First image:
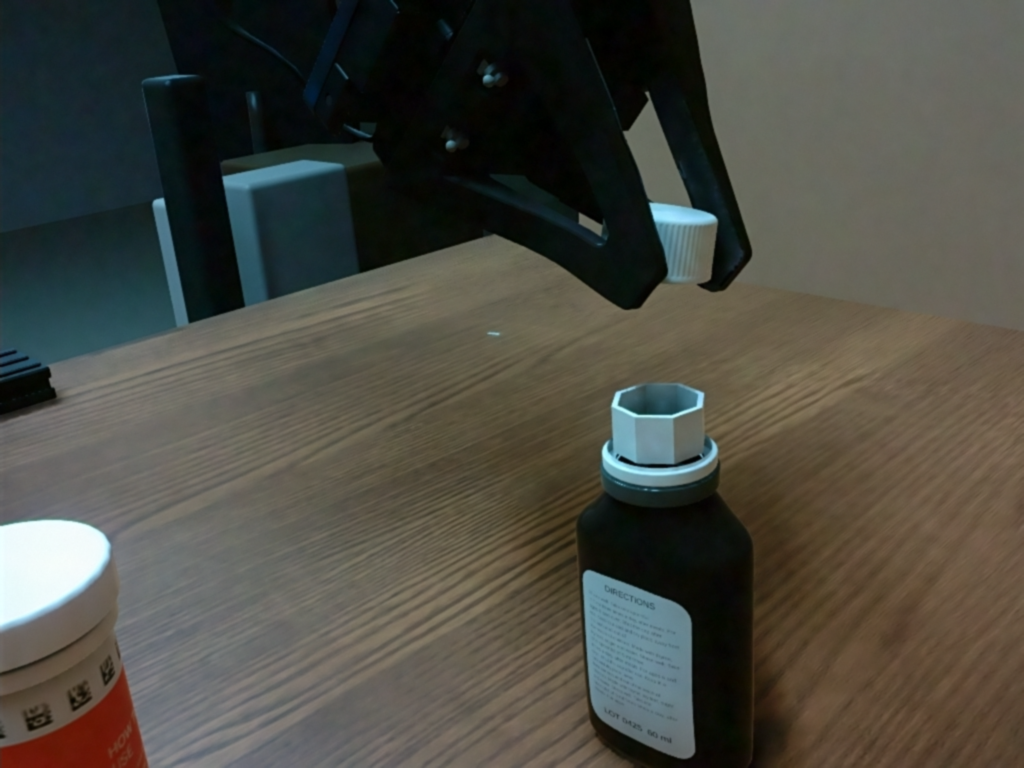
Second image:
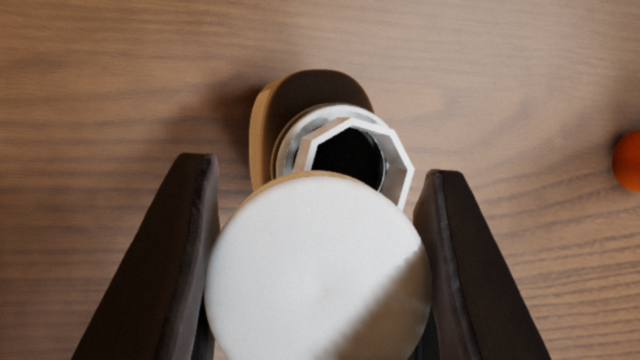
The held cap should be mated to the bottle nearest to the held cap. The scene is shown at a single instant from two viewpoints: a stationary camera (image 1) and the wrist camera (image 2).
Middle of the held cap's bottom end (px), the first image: x=653, y=271
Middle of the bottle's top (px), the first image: x=658, y=399
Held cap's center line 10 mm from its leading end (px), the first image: x=658, y=233
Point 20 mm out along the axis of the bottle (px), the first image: x=655, y=325
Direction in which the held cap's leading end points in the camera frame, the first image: [-0.09, 0.95, 0.30]
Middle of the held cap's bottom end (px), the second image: x=315, y=267
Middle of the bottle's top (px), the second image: x=358, y=177
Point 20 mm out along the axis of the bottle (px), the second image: x=388, y=190
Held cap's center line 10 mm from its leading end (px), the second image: x=317, y=281
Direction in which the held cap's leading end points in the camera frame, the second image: [-0.04, -0.03, 1.00]
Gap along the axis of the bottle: 0.0287 m
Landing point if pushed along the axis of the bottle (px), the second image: x=288, y=229
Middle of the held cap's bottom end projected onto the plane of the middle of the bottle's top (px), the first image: x=656, y=374
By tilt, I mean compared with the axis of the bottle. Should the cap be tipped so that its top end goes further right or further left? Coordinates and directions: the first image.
left
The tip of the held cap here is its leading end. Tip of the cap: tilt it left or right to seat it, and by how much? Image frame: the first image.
Right by 9°
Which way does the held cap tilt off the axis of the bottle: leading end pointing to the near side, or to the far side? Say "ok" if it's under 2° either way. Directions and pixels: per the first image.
Near side
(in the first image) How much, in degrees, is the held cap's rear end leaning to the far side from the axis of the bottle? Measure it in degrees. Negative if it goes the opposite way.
5
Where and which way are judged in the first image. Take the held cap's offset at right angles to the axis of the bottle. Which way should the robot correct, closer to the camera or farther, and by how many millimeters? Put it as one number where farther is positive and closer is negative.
-17.8 mm
